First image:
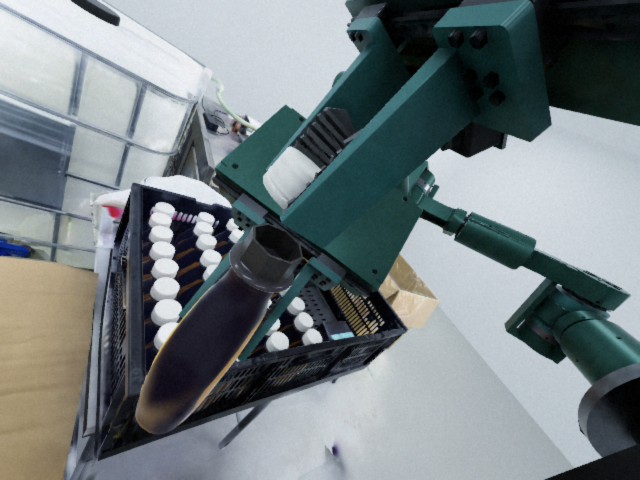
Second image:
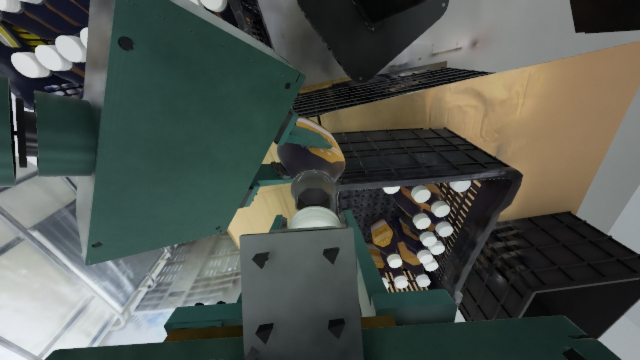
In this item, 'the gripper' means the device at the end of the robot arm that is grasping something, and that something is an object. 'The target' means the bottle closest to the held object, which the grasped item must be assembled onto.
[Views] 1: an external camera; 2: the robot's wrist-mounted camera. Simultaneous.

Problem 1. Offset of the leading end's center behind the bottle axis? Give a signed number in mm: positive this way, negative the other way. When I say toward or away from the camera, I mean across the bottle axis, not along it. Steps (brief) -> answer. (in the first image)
The first image: leading end at x=293, y=202, bottle at x=278, y=242
The second image: leading end at x=314, y=228, bottle at x=314, y=202
Let g be the gap along the axis, d the offset away from the first image's camera, and s the offset to the right in the first image
s ≈ -5.0 mm
In the first image it looks 19.7 mm out along the axis: 0.87 g + 0.49 d + 0.01 s = 19.7
In the second image it looks 0.0 mm across the axis (right is positive): -0.91 d + 0.41 s = 0.0
Solving: g = 24.0 mm, d = -2.3 mm
So: -2.3
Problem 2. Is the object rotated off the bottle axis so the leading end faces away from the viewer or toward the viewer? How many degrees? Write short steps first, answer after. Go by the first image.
Leading end at x=293, y=202
10 mm back along its center line: x=307, y=187
If it were straight, that would be at x=304, y=185
The difference has a component of 0.4 px away from the viewer
At about 0.58 px/mm, that's 0.4 / 0.58 = 0.7 mm
Its back end leans asin(0.7 / 10) = 4° that way, so its leading end points toward the viewer
So: Toward, 4°
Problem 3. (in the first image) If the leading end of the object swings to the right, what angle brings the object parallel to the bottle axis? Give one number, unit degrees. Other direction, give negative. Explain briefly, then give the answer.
Leading end at x=293, y=202
10 mm back along its center line: x=307, y=187
If it were straight, that would be at x=304, y=185
The difference has a component of 3.2 px to the right
At about 2.15 px/mm, that's 3.2 / 2.15 = 1.5 mm
Its back end leans asin(1.5 / 10) = 9° that way, so its leading end points to the left
So: +9
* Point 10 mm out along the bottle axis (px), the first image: x=288, y=228
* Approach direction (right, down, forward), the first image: [-0.56, 0.73, 0.40]
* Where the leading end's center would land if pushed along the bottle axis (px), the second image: x=314, y=207
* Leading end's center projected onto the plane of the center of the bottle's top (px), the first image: x=269, y=238
